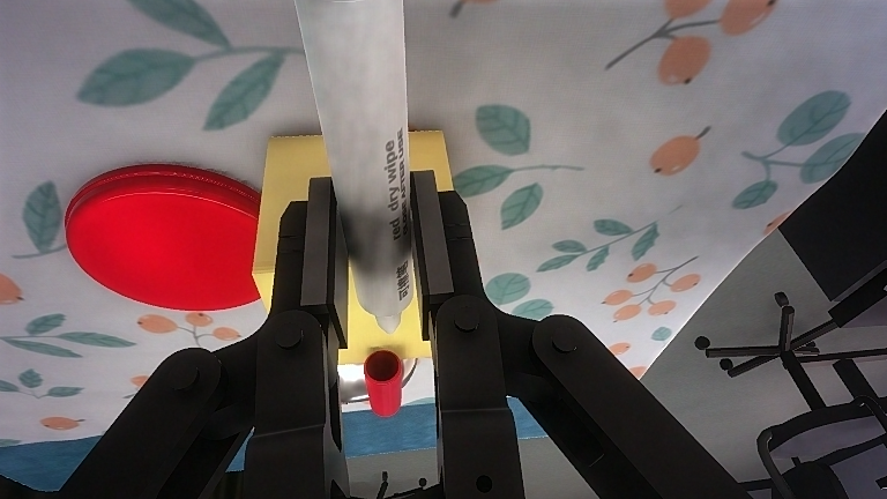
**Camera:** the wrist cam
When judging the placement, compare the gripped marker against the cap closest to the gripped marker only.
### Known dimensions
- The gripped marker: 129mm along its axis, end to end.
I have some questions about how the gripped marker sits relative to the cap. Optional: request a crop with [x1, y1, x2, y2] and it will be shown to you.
[290, 240, 460, 410]
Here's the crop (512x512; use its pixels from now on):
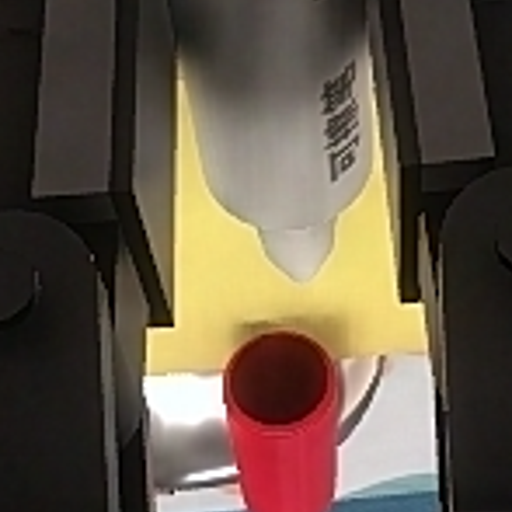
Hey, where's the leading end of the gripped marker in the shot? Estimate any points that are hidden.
(302, 272)
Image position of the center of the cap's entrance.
(279, 379)
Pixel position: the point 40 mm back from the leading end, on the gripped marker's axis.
(279, 79)
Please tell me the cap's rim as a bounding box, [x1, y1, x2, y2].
[230, 335, 327, 425]
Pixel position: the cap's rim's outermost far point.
(276, 335)
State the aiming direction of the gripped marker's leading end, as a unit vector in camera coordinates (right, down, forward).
[-0.03, 0.59, 0.81]
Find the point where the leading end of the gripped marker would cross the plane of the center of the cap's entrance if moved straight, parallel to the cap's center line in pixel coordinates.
(310, 401)
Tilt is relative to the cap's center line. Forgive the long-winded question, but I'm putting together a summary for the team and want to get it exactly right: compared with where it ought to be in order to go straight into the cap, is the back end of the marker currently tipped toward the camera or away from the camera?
Toward
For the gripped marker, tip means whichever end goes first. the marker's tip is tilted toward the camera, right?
no
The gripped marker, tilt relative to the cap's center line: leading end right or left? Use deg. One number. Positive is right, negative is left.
2
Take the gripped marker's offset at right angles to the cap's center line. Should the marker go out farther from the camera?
Yes
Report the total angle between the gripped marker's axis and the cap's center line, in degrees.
3°
